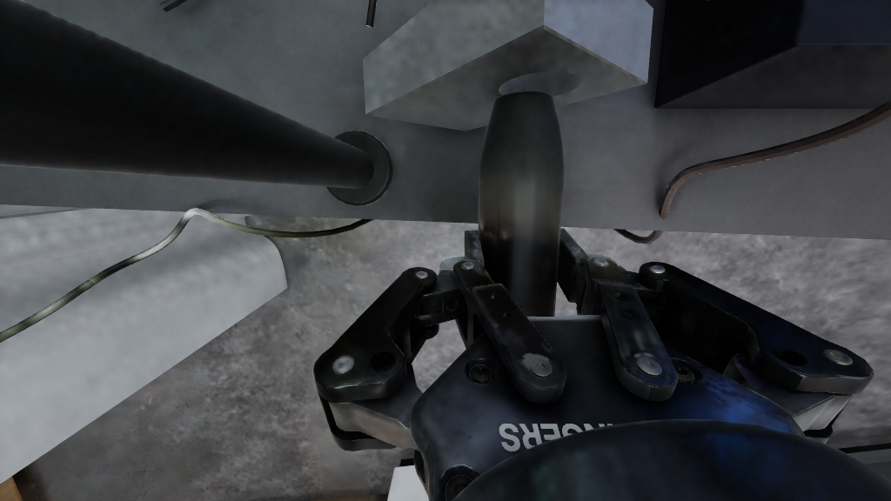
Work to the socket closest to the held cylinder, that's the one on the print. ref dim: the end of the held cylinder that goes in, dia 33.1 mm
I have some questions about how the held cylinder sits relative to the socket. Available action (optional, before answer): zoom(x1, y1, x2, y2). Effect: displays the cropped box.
zoom(330, 0, 680, 350)
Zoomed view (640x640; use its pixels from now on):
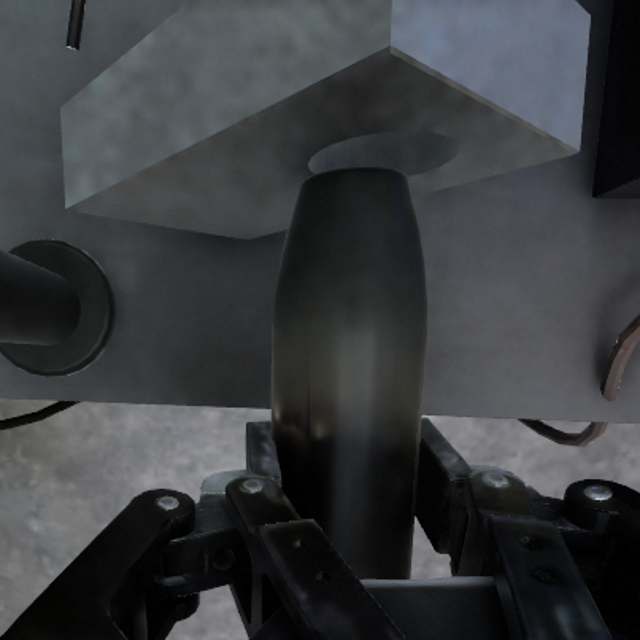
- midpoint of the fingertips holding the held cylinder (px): (331, 449)
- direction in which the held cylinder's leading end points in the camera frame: [-0.02, -0.97, -0.26]
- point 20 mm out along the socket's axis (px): (378, 248)
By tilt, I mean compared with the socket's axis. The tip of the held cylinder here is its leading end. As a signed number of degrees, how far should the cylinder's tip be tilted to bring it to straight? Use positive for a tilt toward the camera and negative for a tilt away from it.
-5.6°
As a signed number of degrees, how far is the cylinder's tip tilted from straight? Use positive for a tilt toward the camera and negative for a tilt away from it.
+5.6°
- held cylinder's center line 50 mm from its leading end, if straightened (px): (348, 386)
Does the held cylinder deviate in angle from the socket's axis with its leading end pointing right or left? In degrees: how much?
right, 1.0 deg
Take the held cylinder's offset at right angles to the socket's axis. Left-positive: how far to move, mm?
-6 mm
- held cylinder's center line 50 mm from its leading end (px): (345, 384)
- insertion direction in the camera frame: [-0.02, -0.99, -0.16]
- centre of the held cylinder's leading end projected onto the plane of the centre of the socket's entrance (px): (353, 162)
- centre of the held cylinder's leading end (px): (352, 176)
